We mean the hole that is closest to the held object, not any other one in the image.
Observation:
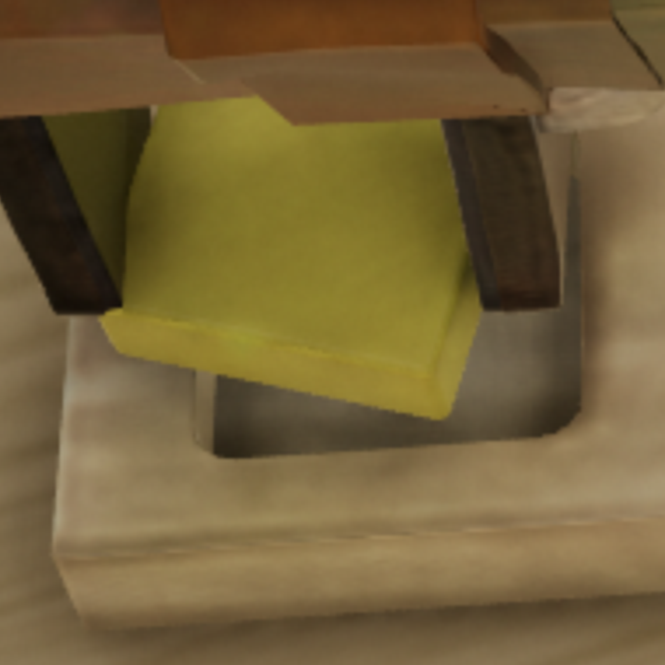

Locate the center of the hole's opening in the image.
(389, 281)
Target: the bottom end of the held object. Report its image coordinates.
(327, 245)
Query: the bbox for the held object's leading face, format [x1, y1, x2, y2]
[113, 72, 538, 426]
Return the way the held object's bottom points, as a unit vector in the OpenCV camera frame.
[0.05, 0.40, 0.91]
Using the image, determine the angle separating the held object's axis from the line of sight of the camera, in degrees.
28 degrees
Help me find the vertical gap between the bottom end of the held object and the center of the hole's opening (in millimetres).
5.6 mm
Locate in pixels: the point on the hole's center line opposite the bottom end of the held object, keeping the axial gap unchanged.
(380, 246)
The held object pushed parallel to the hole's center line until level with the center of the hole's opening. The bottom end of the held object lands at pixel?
(337, 279)
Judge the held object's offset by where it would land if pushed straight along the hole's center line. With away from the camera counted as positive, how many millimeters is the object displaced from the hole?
1.7 mm
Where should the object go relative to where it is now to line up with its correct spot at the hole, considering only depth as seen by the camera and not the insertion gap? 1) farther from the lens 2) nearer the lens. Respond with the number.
2
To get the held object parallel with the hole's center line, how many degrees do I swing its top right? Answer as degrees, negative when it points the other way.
3
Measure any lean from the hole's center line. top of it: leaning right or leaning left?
left
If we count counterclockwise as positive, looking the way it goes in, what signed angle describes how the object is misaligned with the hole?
-17°
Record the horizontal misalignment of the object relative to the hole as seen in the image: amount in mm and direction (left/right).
4.6 mm left
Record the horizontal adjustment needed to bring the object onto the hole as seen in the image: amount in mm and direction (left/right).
4.6 mm right
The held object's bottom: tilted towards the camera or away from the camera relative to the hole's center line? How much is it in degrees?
away, 8 degrees
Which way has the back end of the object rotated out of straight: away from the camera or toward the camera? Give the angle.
Toward the camera, 8°
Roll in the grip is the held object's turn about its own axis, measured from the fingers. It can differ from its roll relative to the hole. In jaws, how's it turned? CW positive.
+14°
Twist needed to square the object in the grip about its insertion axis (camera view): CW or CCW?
CCW
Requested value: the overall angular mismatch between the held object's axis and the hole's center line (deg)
9 degrees
